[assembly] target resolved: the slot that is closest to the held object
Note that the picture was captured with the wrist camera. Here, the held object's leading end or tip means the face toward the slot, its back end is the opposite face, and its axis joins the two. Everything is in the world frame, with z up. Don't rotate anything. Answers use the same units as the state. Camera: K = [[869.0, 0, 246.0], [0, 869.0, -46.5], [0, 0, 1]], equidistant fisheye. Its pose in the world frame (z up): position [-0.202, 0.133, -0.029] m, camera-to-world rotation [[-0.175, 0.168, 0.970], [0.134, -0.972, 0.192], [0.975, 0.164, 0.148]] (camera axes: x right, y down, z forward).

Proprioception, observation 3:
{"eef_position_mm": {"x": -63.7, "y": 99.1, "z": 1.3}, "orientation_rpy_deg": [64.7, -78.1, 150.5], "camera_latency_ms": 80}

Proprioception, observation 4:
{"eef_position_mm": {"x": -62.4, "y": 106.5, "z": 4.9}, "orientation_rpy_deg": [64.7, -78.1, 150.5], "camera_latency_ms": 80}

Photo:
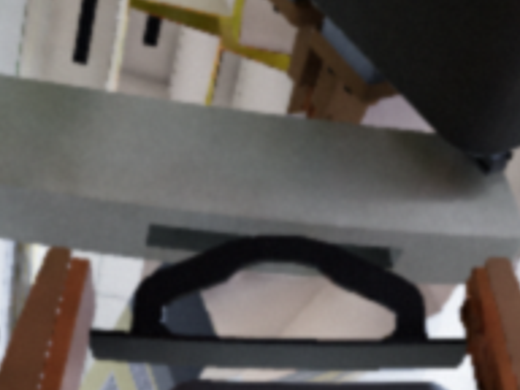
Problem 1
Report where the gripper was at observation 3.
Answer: {"x": -63.7, "y": 99.1, "z": 1.3}

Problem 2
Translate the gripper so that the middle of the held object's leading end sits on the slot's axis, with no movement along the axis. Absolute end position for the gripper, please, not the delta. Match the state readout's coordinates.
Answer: {"x": -47.5, "y": 89.0, "z": 11.1}
